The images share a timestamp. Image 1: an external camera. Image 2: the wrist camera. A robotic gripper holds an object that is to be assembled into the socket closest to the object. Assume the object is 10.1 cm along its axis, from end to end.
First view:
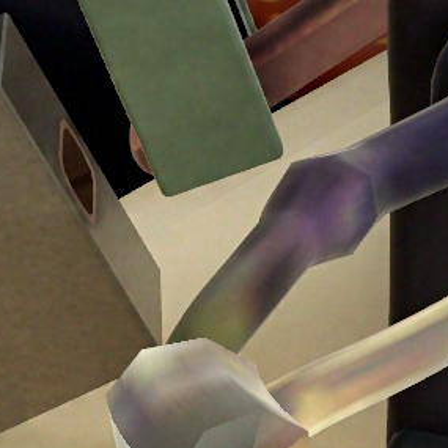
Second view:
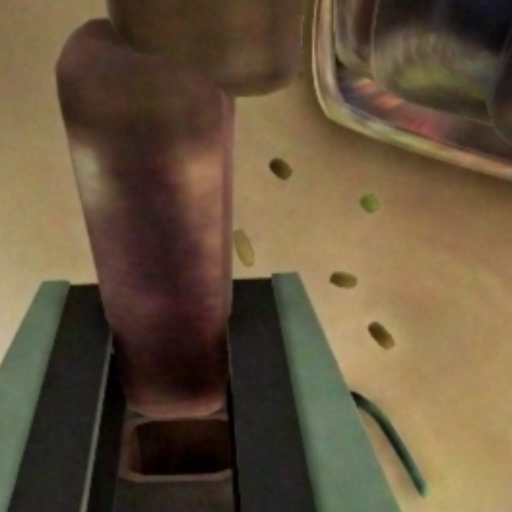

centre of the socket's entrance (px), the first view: (77, 170)
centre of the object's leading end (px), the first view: (137, 153)
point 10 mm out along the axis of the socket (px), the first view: (125, 147)
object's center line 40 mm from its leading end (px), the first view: (317, 32)
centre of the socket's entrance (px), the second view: (183, 446)
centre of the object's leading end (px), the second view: (181, 400)
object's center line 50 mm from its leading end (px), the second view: (158, 195)
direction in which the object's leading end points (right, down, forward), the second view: [0.02, 0.69, 0.73]
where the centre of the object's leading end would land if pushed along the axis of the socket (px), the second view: (183, 436)
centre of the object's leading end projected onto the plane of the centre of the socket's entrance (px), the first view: (83, 179)
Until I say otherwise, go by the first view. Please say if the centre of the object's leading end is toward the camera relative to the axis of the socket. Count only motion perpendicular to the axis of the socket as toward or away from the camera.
no
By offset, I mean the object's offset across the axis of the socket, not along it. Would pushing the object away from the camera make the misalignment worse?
Yes
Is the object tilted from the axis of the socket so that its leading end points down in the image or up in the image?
down
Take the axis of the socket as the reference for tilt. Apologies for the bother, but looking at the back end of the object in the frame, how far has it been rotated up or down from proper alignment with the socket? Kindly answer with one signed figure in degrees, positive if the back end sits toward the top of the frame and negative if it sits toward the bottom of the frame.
+7.9°
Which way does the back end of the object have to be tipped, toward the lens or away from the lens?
Away from the lens
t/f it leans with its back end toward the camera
true
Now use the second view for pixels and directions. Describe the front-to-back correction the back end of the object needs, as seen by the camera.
Leaning away from the camera
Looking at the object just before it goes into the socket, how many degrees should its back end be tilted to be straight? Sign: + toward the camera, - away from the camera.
-7.9°
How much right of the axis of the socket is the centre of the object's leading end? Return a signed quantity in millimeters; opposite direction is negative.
0.1
